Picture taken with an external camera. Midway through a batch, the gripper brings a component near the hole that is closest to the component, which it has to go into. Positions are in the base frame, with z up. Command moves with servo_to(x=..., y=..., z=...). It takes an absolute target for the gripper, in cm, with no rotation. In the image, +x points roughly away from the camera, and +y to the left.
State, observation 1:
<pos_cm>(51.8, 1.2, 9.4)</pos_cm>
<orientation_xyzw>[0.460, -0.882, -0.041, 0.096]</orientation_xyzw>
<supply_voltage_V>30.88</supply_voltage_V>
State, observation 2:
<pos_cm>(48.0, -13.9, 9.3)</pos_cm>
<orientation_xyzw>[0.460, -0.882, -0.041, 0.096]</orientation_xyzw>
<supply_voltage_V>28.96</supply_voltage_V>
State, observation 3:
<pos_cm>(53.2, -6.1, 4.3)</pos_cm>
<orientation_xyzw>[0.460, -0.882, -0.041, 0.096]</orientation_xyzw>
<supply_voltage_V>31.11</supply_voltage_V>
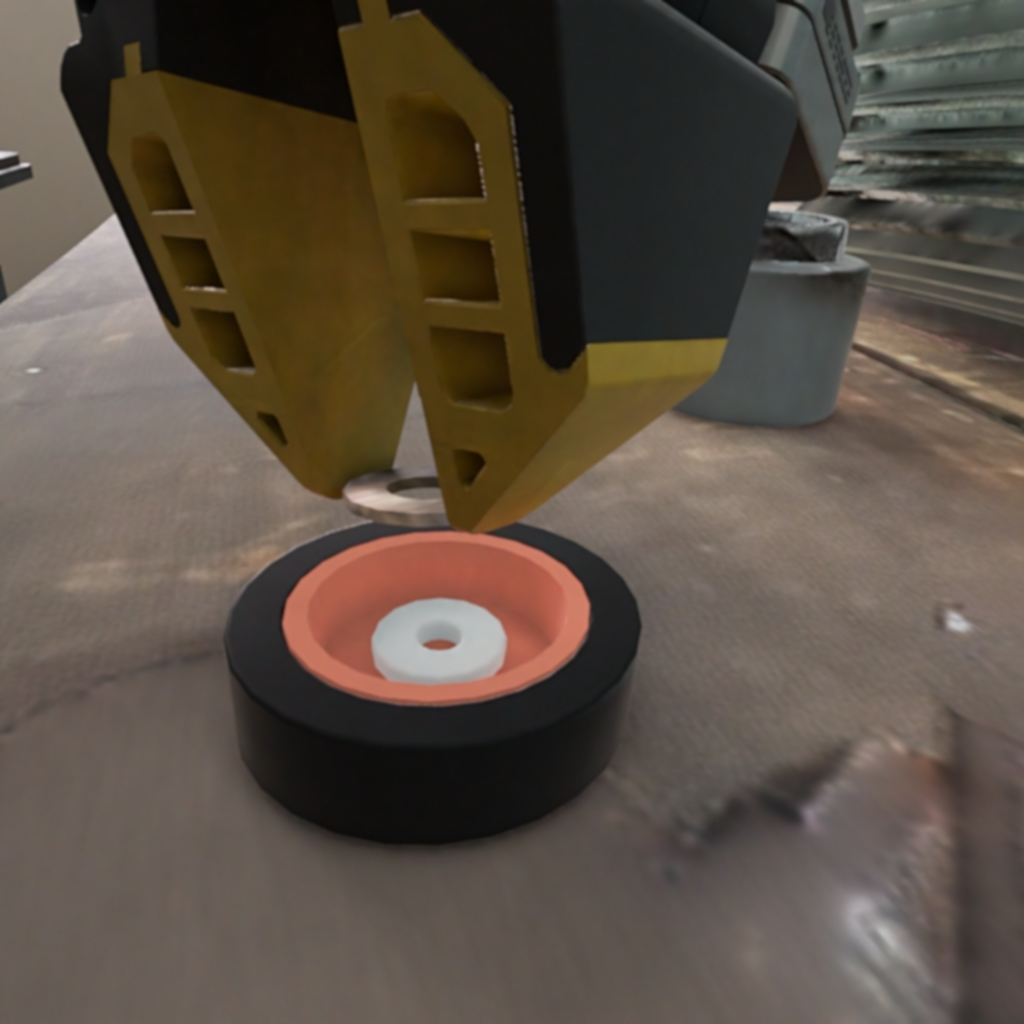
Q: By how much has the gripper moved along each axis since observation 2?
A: (5.2, 7.8, -5.0)
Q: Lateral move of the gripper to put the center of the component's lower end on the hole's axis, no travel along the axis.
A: servo_to(x=53.5, y=-6.3, z=4.3)
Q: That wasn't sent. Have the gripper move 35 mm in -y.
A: servo_to(x=53.2, y=-9.6, z=4.3)
